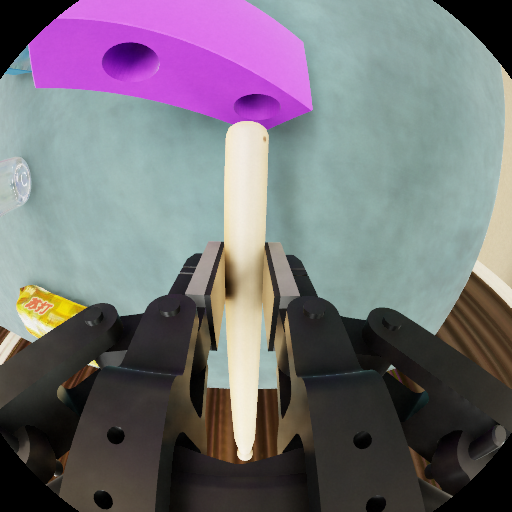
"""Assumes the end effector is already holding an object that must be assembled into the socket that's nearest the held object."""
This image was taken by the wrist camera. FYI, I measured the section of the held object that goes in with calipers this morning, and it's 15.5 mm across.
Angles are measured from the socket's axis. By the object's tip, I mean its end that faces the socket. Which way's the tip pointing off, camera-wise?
Toward the camera.

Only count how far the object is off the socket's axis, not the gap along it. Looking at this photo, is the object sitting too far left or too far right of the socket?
It's sitting too far left.

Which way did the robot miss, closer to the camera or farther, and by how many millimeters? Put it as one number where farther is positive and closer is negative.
-10 mm

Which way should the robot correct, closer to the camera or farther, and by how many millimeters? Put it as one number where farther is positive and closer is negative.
+10 mm
